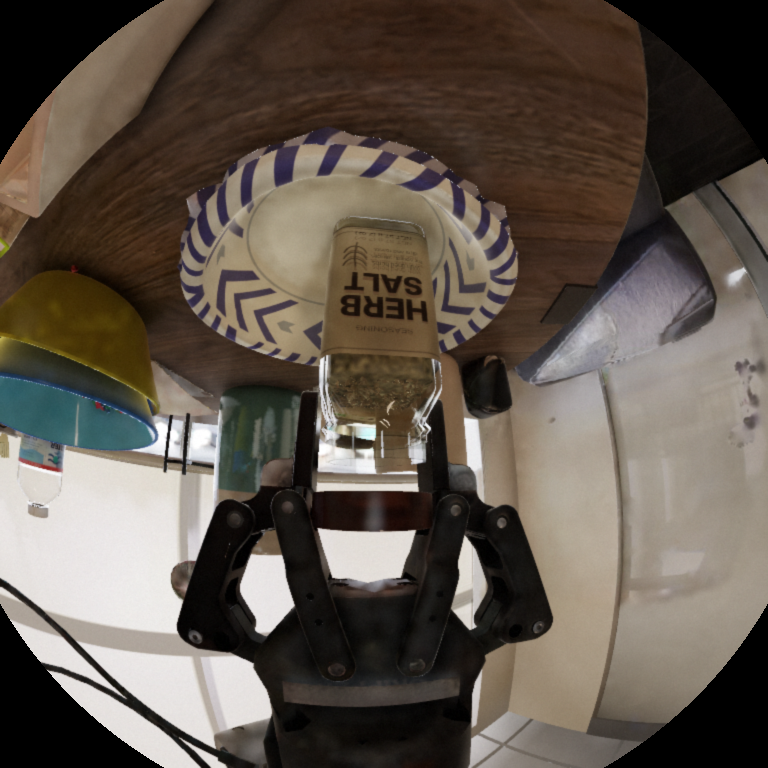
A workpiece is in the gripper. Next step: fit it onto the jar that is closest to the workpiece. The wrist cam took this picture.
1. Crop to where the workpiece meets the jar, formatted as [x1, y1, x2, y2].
[320, 410, 540, 630]
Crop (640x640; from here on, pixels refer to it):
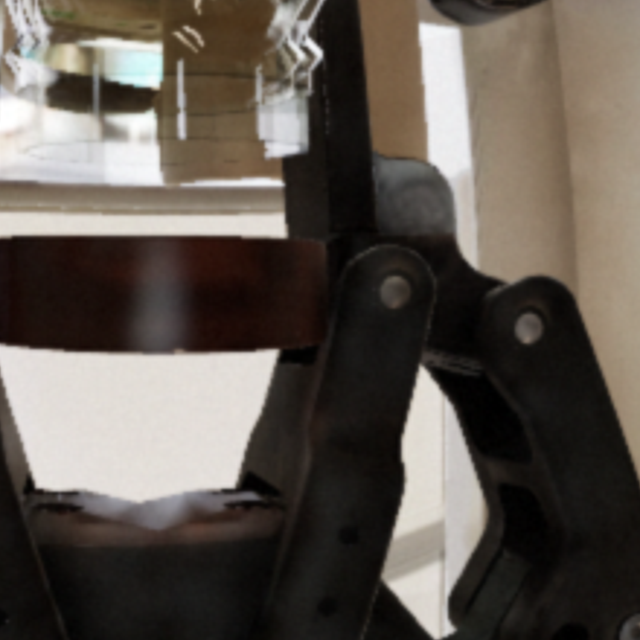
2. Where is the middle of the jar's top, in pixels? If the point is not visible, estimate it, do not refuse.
[164, 153]
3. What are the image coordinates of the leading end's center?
[151, 246]
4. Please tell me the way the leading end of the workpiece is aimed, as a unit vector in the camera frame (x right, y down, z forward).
[0.00, -0.91, 0.41]
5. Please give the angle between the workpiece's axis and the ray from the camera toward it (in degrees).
87 deg
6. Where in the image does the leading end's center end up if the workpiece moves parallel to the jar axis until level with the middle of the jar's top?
[150, 153]
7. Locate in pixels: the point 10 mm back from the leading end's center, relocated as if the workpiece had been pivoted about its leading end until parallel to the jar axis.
[152, 325]
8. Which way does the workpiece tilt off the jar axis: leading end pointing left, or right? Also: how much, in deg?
right, 1 deg
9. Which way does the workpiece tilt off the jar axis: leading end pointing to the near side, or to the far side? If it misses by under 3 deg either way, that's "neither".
far side
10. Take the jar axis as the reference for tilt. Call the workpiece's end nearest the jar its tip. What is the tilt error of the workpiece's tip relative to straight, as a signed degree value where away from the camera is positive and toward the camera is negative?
+4°
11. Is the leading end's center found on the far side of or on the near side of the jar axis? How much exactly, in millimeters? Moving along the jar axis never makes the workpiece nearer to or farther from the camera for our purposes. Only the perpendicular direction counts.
Hard to tell from this view: somewhere between 15.0 mm to the near side and 2.0 mm to the far side. I'd look again from closer, or from another side.
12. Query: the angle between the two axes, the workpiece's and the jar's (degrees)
4 deg
